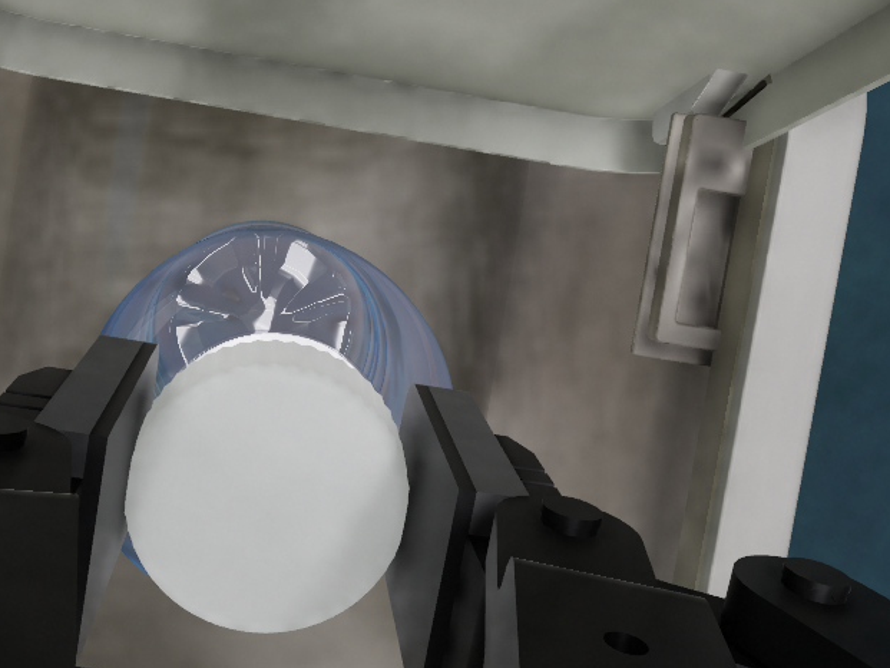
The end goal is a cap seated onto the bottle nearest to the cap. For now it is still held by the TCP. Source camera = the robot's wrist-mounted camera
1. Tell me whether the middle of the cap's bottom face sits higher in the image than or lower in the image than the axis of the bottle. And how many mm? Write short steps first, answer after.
Leading end at (269, 469), bottle at (270, 452)
Gap along the axis ≈ 8.2 mm
Pushed straight on, it lands at (268, 453)
Its miss has a component of 0.5 px toward the bottom of the picture
Scale that way ≈ 7.93 px/mm
Offset = 0.5 / 7.93 = 0.1 mm
=> 0.1 mm lower

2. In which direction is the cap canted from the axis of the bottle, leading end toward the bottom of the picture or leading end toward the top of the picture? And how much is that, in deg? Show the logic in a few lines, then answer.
Leading end at (269, 469)
10 mm back along its center line: (267, 502)
If it were straight, that would be at (271, 491)
The difference has a component of 11.4 px toward the bottom of the picture
At about 9.09 px/mm, that's 11.4 / 9.09 = 1.3 mm
Its tail end leans asin(1.3 / 10) = 7° that way, so its leading end points toward the top of the picture
=> 7 degrees up

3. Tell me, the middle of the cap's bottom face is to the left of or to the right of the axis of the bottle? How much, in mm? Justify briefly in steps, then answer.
Leading end at (269, 469), bottle at (270, 452)
Gap along the axis ≈ 8.2 mm
Pushed straight on, it lands at (268, 453)
Its miss has a component of 1.6 px left
Scale that way ≈ 8.03 px/mm
Offset = 1.6 / 8.03 = 0.2 mm
=> 0.2 mm left
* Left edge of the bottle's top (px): (144, 455)
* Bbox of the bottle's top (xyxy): [145, 330, 391, 573]
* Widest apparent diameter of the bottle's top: 249 px
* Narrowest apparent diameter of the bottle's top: 240 px
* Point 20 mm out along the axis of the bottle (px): (273, 495)
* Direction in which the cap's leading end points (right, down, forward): [-0.05, -0.18, 0.98]
